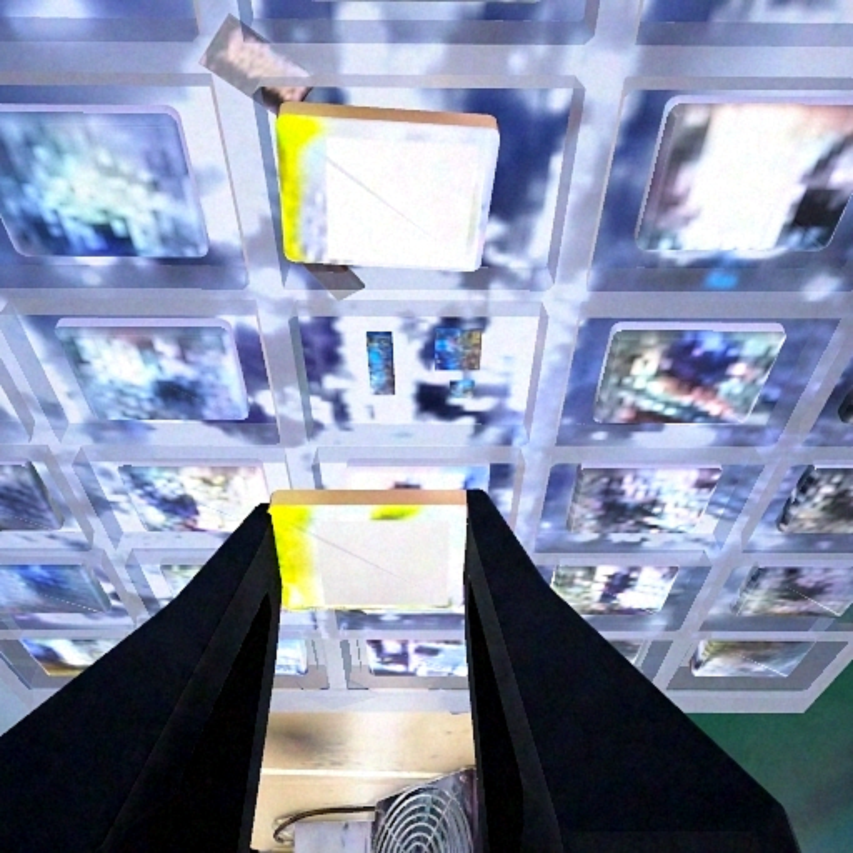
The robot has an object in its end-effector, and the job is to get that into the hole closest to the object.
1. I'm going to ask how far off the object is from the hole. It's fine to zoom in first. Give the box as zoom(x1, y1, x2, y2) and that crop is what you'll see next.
zoom(160, 130, 680, 650)
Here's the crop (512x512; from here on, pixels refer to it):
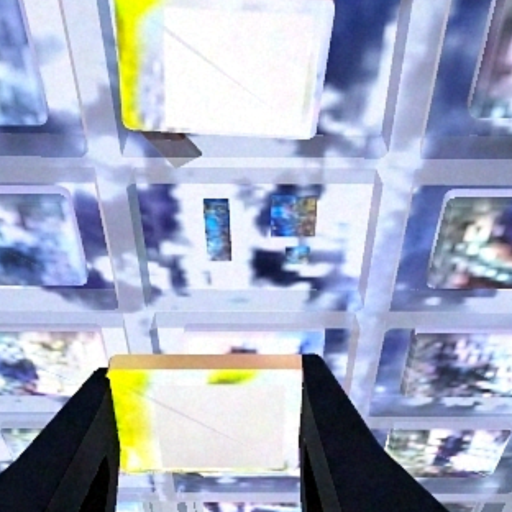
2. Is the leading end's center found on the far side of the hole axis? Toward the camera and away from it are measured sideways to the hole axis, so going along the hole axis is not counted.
yes
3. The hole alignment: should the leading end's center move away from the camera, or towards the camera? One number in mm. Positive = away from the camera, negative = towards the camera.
-4
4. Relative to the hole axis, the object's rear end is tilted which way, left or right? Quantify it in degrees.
right, 0.3 degrees
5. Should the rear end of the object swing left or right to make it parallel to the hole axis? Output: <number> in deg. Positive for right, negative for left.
-0.3
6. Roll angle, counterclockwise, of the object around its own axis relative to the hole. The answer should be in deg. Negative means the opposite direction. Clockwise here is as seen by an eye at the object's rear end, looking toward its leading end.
-0.2
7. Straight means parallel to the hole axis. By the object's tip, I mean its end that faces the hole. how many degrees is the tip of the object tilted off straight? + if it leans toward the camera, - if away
-9.4°
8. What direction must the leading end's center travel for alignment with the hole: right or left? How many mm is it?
right, 8 mm
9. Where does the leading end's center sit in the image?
(209, 404)
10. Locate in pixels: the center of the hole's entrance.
(254, 252)
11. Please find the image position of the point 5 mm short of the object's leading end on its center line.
(208, 426)
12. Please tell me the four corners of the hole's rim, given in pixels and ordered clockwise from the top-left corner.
(125, 182), (383, 184), (363, 311), (145, 310)
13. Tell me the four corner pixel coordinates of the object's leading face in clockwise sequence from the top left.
(108, 350), (305, 350), (299, 451), (124, 452)
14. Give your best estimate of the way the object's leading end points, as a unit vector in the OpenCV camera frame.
[-0.01, -0.65, 0.76]
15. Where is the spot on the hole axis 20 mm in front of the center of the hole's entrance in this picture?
(254, 333)
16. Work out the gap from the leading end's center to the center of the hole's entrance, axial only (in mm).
33 mm
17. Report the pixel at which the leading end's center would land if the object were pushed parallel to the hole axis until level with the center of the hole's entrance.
(216, 264)
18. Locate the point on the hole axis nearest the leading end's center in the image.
(253, 392)
